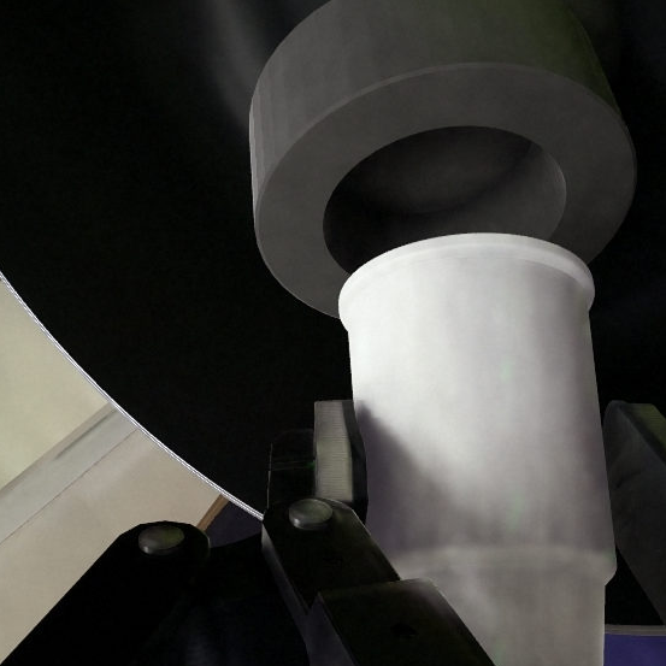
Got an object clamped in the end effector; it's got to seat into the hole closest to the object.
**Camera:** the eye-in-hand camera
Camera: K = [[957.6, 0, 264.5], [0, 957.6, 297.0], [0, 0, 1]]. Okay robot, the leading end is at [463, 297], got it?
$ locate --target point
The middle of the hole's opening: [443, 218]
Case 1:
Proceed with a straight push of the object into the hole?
Not yet. Swing the object's rear end 6 deg right and 9 deg to the near side, pivoting on its leading end. Move the object 10.1 mm to the far side. Then guide it straight in.
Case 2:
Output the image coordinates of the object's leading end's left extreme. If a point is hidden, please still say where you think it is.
[341, 311]
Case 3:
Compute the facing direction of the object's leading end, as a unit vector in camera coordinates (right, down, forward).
[0.01, -0.88, 0.47]
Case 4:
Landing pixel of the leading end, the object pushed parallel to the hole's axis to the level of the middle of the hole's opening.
[437, 185]
